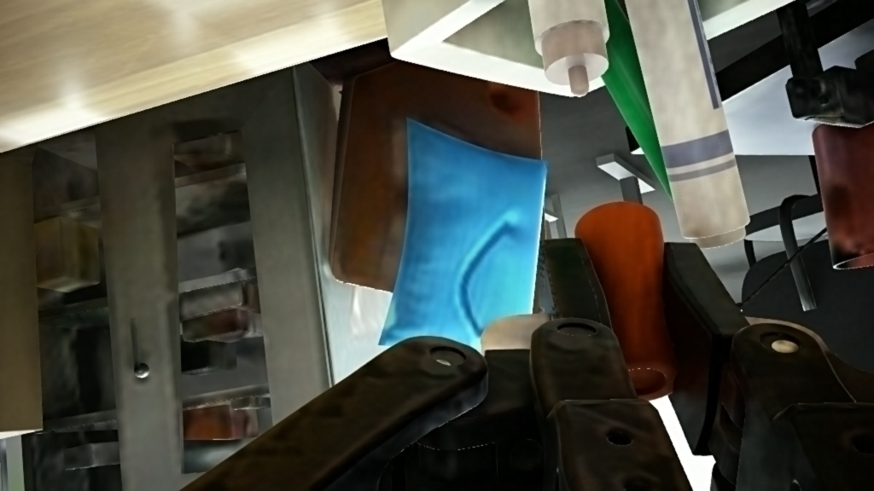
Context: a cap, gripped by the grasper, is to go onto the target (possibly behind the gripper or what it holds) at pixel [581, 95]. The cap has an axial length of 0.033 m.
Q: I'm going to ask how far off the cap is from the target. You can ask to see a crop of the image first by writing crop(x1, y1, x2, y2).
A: crop(320, 0, 730, 410)
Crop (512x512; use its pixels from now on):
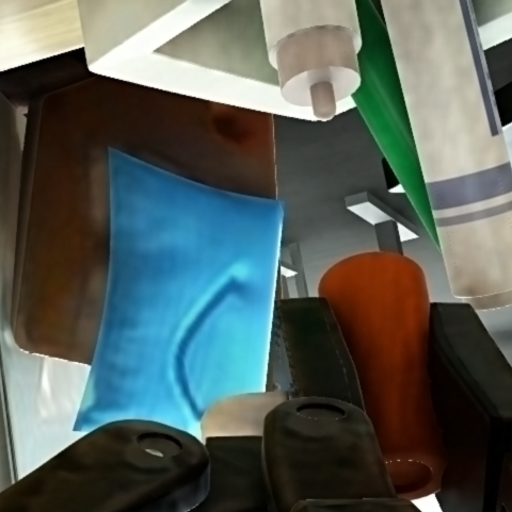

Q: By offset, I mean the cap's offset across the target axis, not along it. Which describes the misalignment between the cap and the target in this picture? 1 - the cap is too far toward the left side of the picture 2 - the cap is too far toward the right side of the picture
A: 2

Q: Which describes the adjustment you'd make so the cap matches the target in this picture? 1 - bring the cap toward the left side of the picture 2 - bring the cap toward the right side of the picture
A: 1

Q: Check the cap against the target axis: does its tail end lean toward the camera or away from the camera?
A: toward

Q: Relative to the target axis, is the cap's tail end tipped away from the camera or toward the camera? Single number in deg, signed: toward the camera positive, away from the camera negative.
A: 28

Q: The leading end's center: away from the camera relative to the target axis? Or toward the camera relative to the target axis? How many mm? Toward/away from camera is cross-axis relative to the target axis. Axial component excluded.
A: away, 4.9 mm

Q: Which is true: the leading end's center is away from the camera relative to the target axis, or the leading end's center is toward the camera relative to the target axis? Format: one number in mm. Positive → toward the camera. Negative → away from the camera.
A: -4.9

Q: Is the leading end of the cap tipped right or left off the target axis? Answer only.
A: right

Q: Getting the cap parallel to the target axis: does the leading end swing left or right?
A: left
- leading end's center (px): (371, 285)
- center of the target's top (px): (326, 118)
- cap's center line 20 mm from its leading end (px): (387, 396)
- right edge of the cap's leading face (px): (425, 276)
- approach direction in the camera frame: [-0.15, -0.97, 0.20]
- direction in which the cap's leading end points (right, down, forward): [0.01, -0.78, 0.62]
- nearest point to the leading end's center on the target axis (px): (358, 281)
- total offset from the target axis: 5.2 mm
